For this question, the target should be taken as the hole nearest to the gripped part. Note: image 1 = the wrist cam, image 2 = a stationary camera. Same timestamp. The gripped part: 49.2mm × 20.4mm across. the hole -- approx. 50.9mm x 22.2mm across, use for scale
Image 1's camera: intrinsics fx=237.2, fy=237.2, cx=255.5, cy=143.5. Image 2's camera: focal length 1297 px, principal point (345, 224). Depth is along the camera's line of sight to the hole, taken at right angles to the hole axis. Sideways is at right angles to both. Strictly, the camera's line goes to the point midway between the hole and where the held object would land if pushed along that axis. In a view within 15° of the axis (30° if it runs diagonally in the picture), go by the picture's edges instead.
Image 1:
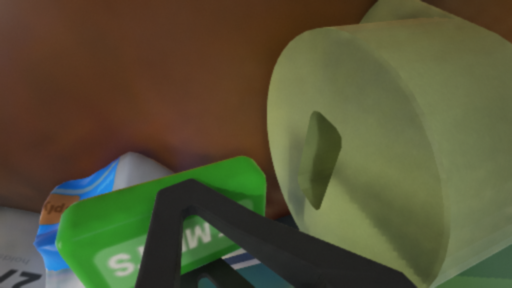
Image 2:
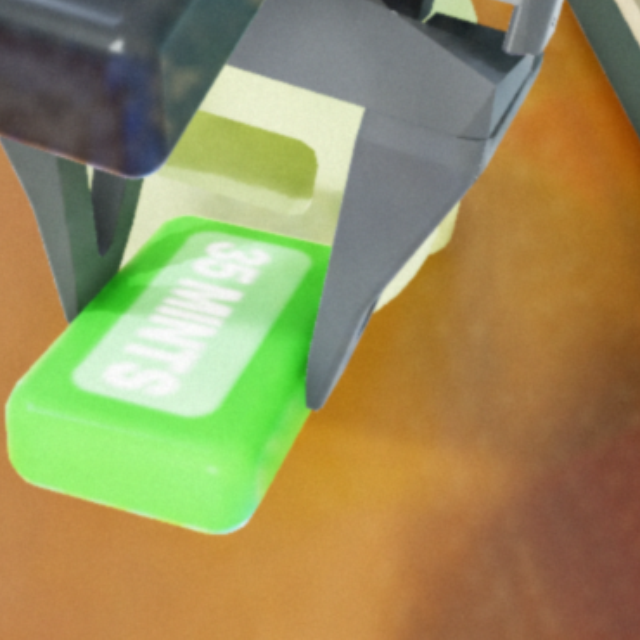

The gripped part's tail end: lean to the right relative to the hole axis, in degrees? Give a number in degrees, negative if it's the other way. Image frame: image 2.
-4

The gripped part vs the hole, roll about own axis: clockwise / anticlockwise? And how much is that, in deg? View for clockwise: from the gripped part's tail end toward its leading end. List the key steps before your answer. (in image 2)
Across its leading end, its midline runs from (183, 241) to (358, 281)
Matched to the hole, that would run from (184, 231) to (356, 291)
So it's rolled about 7° anticlockwise
=> Anticlockwise, 7 deg

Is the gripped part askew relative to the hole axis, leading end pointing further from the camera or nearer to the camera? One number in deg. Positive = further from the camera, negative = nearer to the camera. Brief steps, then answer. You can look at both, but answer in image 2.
If it were straight, the gripped part would be seen about 40° from end-on
It's seen about 36° from end-on
Its tail end leans 40 - 36 = 4° nearer to the camera, so its leading end points further from the camera
=> +4

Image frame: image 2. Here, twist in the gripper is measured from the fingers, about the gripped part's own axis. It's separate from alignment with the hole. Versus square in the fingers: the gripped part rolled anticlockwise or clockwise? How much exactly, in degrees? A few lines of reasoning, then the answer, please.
Across its leading end, its midline runs from (183, 241) to (358, 281)
Square in the fingers, that would run from (184, 232) to (357, 290)
So it's rolled about 7° anticlockwise
=> Anticlockwise, 7 deg

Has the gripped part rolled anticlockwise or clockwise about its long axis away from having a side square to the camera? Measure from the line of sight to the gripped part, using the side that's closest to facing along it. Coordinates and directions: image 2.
Anticlockwise
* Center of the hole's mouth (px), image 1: (315, 164)
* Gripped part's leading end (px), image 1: (259, 197)
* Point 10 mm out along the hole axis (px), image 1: (296, 170)
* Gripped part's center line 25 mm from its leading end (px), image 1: (213, 213)
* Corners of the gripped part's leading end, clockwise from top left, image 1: (252, 155), (269, 176), (266, 235), (252, 212)
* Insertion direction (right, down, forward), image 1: [0.93, -0.23, 0.29]
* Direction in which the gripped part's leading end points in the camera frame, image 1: [0.90, -0.24, 0.38]
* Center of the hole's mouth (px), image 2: (215, 154)
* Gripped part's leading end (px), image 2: (269, 261)
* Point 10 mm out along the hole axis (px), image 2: (200, 175)
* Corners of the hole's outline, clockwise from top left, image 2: (121, 86), (321, 146), (307, 221), (115, 162)
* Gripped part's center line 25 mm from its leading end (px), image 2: (229, 317)
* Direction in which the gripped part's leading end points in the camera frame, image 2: [0.30, -0.46, 0.84]
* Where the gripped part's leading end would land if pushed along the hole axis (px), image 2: (300, 206)
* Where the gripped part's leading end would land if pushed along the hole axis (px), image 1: (300, 184)
